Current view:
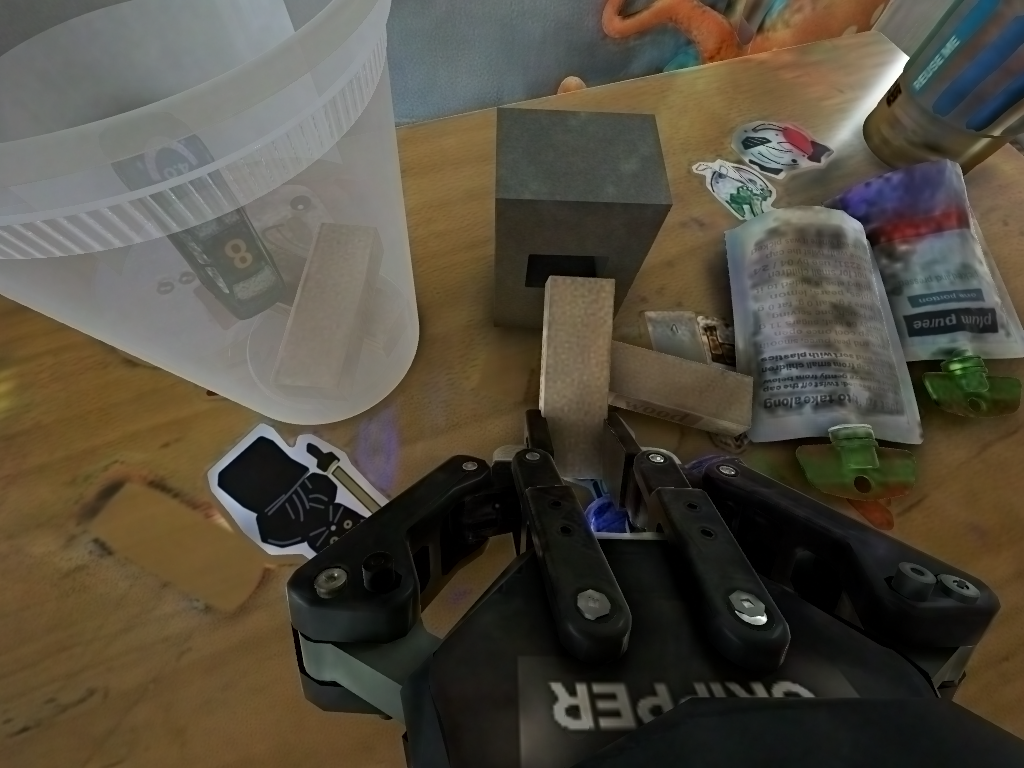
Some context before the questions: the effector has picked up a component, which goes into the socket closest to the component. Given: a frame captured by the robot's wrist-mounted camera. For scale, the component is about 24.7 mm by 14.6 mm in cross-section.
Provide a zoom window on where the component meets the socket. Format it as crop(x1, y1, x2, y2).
crop(410, 210, 780, 580)
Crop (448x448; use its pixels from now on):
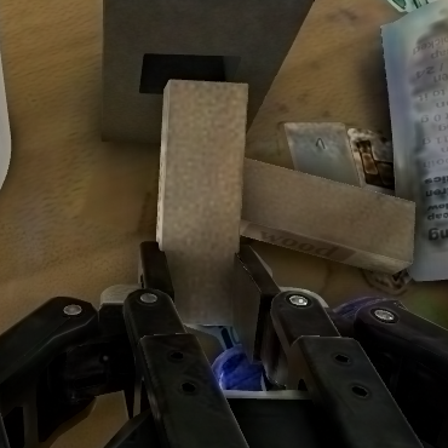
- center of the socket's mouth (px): [187, 75]
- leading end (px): [204, 85]
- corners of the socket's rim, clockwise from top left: [143, 53], [242, 56], [226, 95], [138, 93]
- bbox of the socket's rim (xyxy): [138, 53, 242, 95]
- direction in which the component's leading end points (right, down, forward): [0.05, -1.00, -0.04]
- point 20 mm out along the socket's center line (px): [191, 128]
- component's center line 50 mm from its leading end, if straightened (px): [216, 232]
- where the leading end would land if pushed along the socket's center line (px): [203, 73]
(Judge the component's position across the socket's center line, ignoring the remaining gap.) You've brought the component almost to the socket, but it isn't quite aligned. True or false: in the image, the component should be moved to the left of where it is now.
True
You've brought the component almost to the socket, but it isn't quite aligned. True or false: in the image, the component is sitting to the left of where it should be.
False
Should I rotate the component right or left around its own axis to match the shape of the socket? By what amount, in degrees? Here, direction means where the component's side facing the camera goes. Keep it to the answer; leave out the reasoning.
0°
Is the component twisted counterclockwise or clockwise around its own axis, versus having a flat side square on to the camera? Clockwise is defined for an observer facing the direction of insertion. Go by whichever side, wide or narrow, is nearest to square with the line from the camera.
clockwise
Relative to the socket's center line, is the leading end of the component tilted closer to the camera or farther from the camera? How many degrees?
closer, 24°
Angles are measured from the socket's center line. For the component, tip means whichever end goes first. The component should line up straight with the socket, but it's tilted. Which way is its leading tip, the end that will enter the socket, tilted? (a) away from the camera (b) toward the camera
b
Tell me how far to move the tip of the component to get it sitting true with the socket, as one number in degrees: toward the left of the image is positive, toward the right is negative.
7°
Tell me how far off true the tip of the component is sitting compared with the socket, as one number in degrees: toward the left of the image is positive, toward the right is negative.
-7°
